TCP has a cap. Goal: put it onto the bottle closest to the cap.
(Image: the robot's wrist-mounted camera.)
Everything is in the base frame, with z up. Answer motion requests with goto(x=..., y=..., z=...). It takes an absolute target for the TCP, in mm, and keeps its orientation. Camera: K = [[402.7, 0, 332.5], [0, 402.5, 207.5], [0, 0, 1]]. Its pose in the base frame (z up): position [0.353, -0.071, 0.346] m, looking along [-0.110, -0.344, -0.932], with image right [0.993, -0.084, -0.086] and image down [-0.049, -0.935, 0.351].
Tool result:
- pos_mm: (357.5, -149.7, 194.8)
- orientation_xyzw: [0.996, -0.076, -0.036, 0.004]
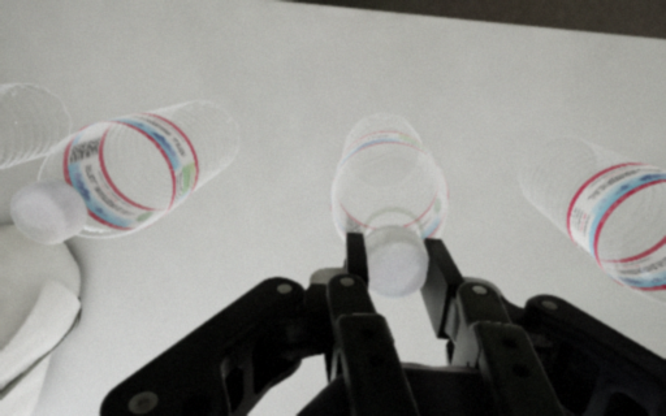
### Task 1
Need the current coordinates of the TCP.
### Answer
(357.5, -149.7, 194.8)
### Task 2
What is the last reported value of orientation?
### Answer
[0.996, -0.076, -0.036, 0.004]
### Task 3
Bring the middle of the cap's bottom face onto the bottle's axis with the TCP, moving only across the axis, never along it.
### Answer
goto(x=358.8, y=-146.7, z=194.8)
